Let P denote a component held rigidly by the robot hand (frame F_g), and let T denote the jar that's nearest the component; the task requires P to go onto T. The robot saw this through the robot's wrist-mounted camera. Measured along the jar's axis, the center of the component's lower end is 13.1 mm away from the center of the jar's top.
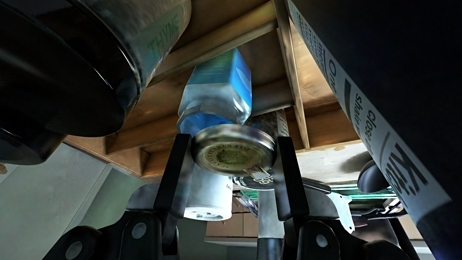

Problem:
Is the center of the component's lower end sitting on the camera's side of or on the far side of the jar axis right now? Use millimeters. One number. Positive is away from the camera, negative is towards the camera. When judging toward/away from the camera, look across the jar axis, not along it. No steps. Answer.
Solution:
-4.7

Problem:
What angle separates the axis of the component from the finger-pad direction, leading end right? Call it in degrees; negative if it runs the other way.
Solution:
2
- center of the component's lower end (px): (233, 150)
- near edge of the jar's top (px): (210, 111)
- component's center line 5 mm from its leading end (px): (232, 158)
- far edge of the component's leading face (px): (228, 168)
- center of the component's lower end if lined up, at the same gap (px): (206, 152)
